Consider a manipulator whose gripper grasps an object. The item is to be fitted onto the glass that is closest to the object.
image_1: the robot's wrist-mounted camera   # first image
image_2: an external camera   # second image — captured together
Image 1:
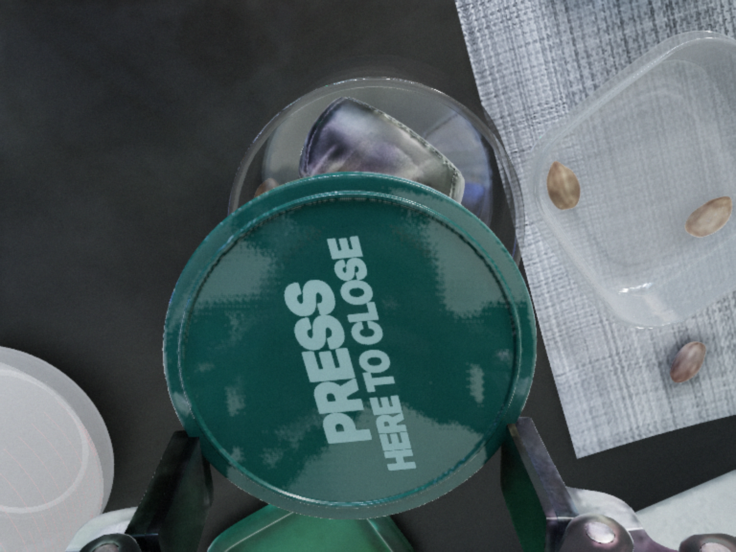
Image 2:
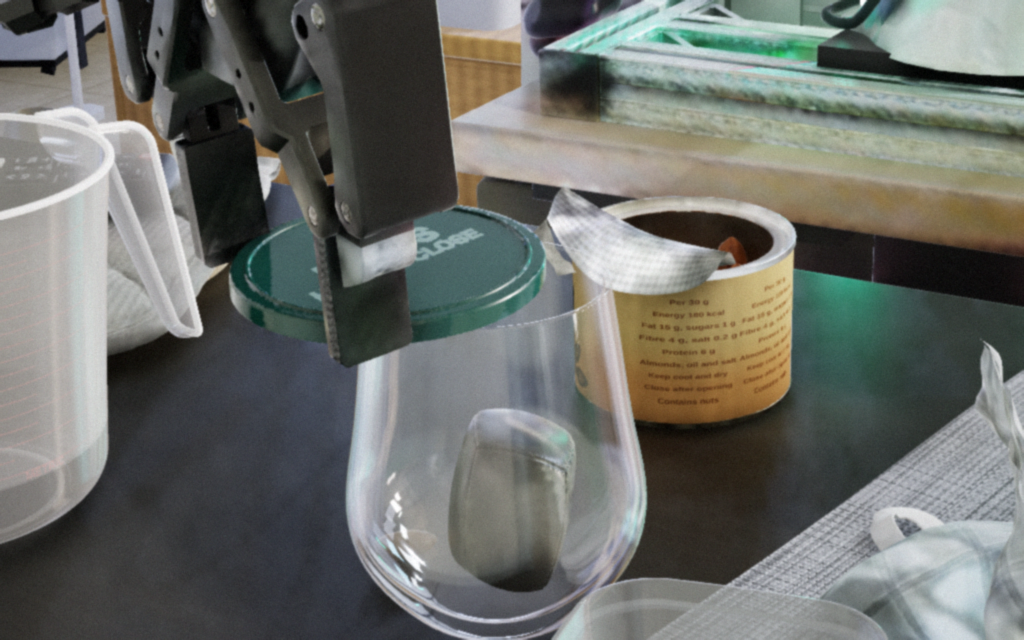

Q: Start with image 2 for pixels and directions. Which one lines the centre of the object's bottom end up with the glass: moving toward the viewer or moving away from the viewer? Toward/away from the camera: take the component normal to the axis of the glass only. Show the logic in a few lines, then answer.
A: Leading end at (388, 278), glass at (487, 280)
Gap along the axis ≈ 5.5 mm
Pushed straight on, it lands at (389, 296)
Its miss has a component of 10.8 px toward the viewer
Scale that way ≈ 1.3 px/mm
Offset = 10.8 / 1.3 = 8.3 mm
=> away

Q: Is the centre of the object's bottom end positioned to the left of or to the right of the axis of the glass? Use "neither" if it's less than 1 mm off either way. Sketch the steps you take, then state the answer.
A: Leading end at (388, 278), glass at (487, 280)
Gap along the axis ≈ 5.5 mm
Pushed straight on, it lands at (389, 296)
Its miss has a component of 98.5 px to the left
Scale that way ≈ 3.51 px/mm
Offset = 98.5 / 3.51 = 28.1 mm
=> left

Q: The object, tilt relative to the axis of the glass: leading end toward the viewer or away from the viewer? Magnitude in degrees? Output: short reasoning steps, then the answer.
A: Leading end at (388, 278)
10 mm back along its center line: (386, 245)
If it were straight, that would be at (386, 245)
The difference has a component of 0.5 px toward the viewer
At about 1.25 px/mm, that's 0.5 / 1.25 = 0.4 mm
Its rear end leans asin(0.4 / 10) = 2° that way, so its leading end points away from the viewer
=> 2° away
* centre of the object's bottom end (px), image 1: (350, 353)
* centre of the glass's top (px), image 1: (375, 232)
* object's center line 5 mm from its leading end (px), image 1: (350, 361)
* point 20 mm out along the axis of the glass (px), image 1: (374, 252)
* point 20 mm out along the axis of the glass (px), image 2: (484, 214)
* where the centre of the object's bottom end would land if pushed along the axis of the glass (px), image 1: (351, 344)

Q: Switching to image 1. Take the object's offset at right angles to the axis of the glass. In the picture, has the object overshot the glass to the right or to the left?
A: It has overshot to the left.

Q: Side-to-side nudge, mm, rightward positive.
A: 3.6 mm
